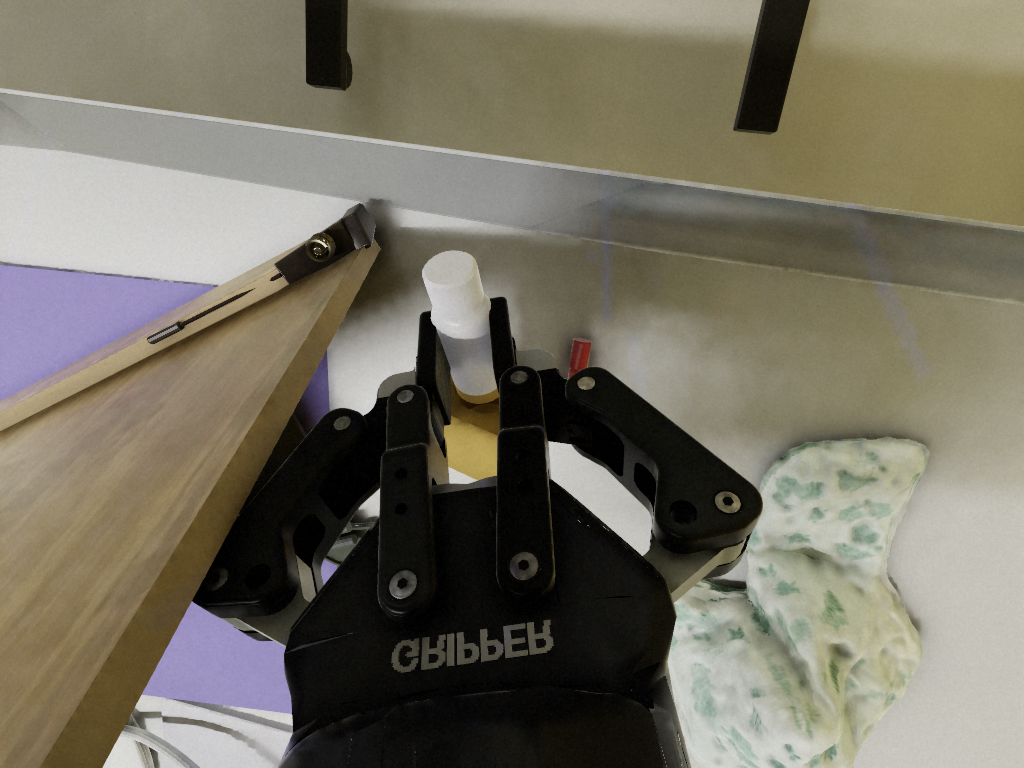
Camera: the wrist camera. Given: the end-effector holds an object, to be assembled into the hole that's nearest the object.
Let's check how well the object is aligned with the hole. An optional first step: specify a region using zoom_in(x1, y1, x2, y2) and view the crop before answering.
zoom_in(370, 230, 640, 500)
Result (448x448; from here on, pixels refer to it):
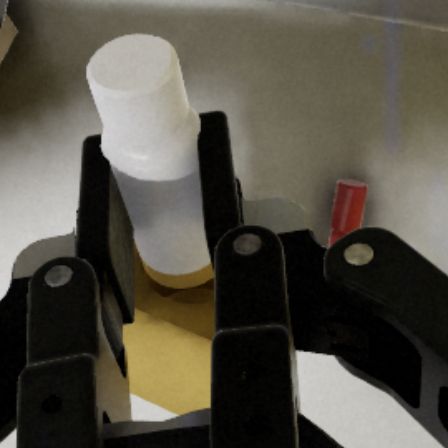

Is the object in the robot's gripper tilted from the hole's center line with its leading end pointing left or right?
Right

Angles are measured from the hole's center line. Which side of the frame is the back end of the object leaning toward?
Left

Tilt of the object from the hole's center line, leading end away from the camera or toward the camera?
Away

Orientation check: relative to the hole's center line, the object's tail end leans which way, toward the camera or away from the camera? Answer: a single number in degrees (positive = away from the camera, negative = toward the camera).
-2.1

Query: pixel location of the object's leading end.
[186, 256]

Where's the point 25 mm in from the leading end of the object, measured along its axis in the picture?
[168, 191]

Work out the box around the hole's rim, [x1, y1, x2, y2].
[140, 219, 248, 303]

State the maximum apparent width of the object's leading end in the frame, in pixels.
84 px

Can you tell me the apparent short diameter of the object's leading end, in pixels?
66 px

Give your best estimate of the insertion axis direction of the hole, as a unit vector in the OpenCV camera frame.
[-0.01, 0.62, 0.78]

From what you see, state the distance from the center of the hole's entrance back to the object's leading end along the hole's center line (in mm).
1.7 mm

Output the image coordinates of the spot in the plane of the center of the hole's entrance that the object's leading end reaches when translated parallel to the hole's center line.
[187, 260]

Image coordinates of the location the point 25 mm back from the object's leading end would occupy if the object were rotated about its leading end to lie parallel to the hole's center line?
[182, 187]
